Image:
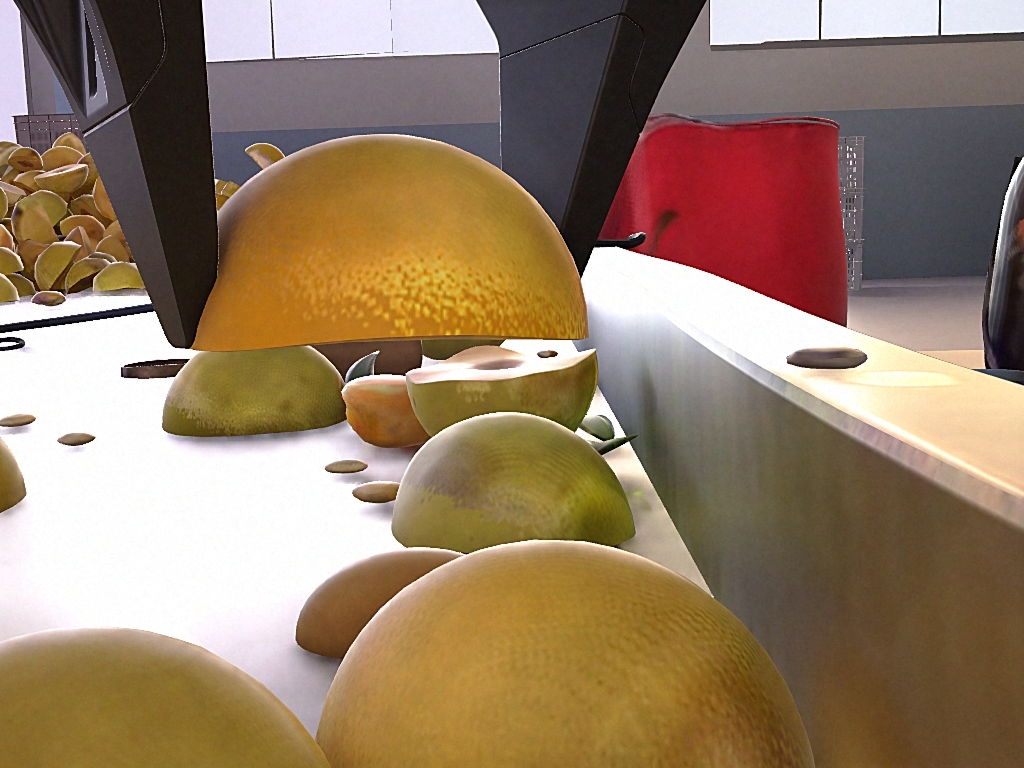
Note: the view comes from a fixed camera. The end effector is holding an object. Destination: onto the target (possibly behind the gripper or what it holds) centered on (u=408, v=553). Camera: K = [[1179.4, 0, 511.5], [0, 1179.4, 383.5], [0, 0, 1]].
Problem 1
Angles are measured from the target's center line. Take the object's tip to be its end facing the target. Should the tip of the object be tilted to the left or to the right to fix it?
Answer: The tip should be tilted to the right.
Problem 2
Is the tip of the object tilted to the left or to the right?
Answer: The tip is tilted to the left.
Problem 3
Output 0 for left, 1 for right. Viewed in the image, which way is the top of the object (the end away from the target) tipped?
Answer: 1
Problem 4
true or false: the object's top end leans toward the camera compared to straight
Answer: false
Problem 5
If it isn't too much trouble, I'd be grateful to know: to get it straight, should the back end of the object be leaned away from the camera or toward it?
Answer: Toward
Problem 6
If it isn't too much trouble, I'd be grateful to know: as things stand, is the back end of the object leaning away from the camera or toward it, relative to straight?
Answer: Away
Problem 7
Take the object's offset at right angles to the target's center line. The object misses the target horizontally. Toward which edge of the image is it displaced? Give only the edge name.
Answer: left
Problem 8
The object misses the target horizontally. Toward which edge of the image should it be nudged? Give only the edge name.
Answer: right
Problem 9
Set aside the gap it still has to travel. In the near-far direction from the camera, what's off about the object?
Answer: It's too near the camera.
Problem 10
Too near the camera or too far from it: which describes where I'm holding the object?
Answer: Too near the camera.
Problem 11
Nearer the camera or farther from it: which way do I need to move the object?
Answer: Farther from it.
